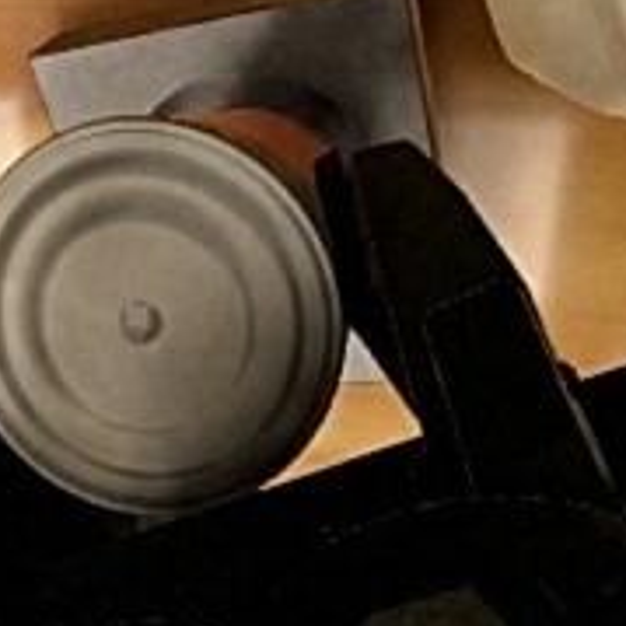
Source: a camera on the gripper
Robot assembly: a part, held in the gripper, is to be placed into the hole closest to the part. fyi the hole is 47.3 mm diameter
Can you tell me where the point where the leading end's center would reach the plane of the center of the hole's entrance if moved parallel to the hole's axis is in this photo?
(259, 209)

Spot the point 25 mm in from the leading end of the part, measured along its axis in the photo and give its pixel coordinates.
(216, 260)

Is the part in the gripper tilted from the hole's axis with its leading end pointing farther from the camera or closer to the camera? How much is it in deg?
16.8° farther

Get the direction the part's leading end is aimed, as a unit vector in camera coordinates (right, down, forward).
[0.25, -0.13, 0.96]

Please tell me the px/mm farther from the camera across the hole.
4.9

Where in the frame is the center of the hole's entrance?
(251, 199)

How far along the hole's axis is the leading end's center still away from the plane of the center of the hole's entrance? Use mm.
9.5 mm

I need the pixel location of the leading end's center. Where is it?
(250, 233)

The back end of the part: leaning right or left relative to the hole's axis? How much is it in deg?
7.2° left

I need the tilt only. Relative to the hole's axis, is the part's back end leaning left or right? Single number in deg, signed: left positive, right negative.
7.2

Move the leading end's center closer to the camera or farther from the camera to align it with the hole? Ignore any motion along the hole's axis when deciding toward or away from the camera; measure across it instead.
Closer

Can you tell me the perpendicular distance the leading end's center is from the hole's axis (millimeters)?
2.4
